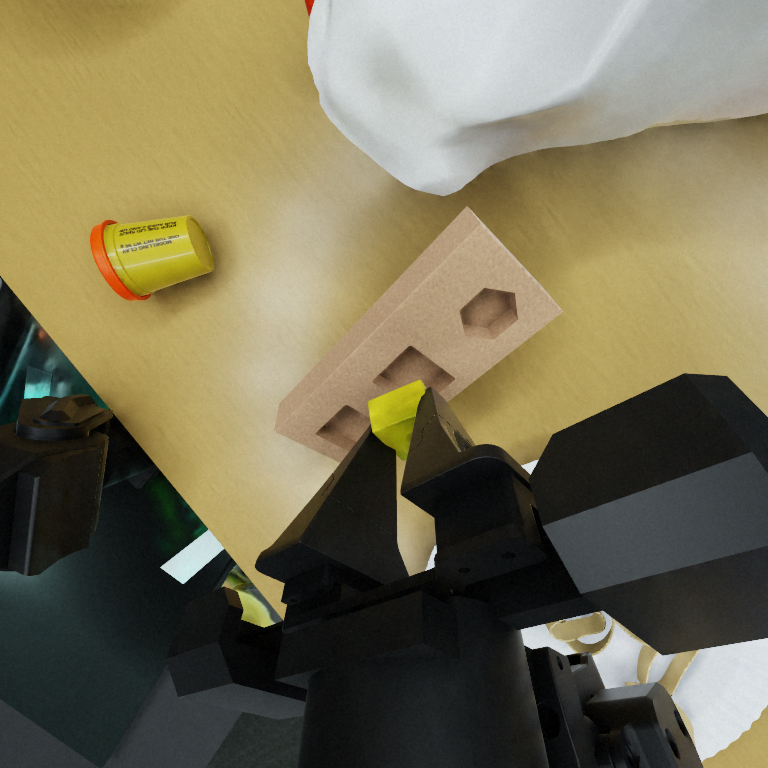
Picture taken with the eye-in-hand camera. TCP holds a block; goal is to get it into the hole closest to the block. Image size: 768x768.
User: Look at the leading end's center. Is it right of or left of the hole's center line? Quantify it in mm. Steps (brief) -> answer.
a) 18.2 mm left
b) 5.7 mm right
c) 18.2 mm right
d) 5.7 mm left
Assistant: Leading end at (407, 407), hole at (413, 380)
Gap along the axis ≈ 18.8 mm
Pushed straight in, it lands at (402, 381)
Its miss has a component of 11.2 px left
Scale that way ≈ 1.95 px/mm
Offset = 11.2 / 1.95 = 5.7 mm
Final answer: d

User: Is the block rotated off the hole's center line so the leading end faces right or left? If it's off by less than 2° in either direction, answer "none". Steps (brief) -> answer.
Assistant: Leading end at (407, 407)
10 mm back along its center line: (410, 424)
If it were straight, that would be at (409, 422)
The difference has a component of 0.1 px right
At about 2.18 px/mm, that's 0.1 / 2.18 = 0.0 mm
Its tail end leans asin(0.0 / 10) = 0° that way
Final answer: none

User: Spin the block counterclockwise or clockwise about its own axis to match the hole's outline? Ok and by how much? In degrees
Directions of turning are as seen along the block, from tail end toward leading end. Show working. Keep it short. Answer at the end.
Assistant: Across its leading end, its midline runs from (381, 416) to (433, 396)
Matched to the hole, that would run from (387, 421) to (428, 392)
So it's rolled about 20° clockwise
Final answer: 20° counterclockwise

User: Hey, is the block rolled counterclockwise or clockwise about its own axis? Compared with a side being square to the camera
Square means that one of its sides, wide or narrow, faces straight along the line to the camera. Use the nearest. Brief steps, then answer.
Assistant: Across its leading end, its midline runs from (381, 416) to (433, 396)
Square to the camera, that would run from (379, 412) to (435, 401)
So it's rolled about 18° counterclockwise
Final answer: Counterclockwise

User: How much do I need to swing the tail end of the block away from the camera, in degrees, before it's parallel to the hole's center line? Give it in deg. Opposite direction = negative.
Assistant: -9

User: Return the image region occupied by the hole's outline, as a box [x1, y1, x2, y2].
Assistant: [370, 344, 456, 410]

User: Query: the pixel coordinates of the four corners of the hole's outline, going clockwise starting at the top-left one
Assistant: (370, 381), (410, 344), (456, 378), (417, 410)

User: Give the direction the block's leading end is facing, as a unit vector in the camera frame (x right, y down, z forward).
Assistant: [-0.11, -0.75, 0.65]

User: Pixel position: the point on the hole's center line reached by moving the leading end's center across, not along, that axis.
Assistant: (419, 405)
